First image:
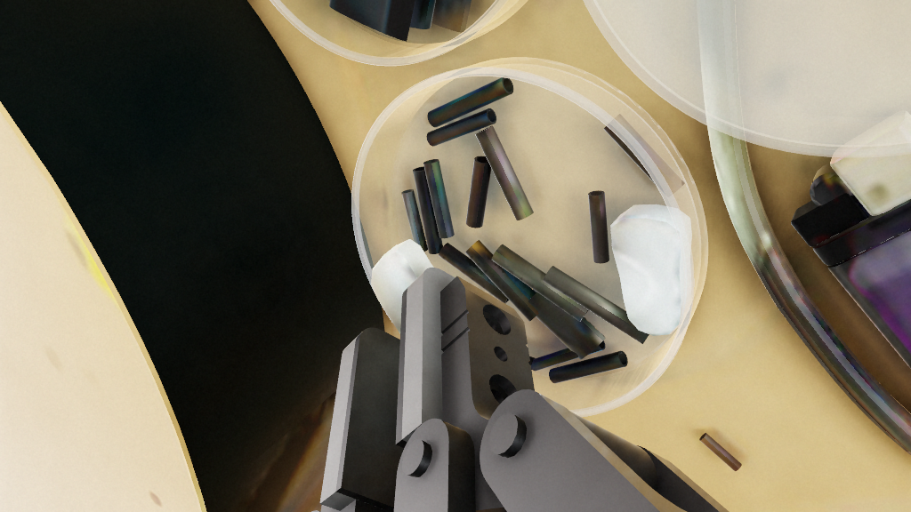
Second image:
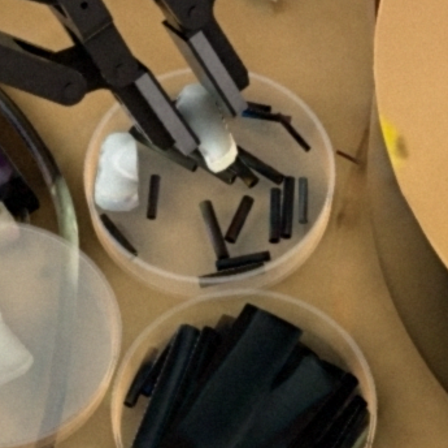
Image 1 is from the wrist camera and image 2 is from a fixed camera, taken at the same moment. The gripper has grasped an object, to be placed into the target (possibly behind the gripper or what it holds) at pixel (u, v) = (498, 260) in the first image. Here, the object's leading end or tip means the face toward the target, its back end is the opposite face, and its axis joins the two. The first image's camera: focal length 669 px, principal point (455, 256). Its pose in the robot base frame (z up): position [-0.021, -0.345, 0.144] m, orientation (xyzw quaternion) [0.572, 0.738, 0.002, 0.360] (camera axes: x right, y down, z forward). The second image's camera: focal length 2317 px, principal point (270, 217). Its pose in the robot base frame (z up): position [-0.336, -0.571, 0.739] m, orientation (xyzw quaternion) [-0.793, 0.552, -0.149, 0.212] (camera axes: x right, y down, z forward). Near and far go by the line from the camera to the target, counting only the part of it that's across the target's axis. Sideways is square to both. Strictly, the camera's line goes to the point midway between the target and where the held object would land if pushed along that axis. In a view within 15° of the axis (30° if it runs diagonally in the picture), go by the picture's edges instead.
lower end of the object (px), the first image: (439, 312)
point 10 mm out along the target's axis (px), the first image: (477, 278)
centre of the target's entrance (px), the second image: (209, 170)
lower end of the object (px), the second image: (208, 131)
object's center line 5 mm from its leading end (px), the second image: (205, 124)
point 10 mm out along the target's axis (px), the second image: (208, 156)
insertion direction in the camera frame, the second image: [0.00, 0.50, 0.87]
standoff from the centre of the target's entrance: 25.8 mm
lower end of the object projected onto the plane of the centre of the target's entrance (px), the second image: (210, 169)
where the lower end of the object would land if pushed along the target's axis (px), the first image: (497, 261)
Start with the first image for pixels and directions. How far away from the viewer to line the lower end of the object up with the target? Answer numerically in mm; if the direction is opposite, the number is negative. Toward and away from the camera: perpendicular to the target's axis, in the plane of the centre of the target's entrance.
-0.5
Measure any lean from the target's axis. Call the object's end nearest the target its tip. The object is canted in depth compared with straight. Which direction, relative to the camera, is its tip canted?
Away from the camera
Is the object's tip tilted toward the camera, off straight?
No.
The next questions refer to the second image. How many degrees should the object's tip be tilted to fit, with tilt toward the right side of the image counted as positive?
-11.7°
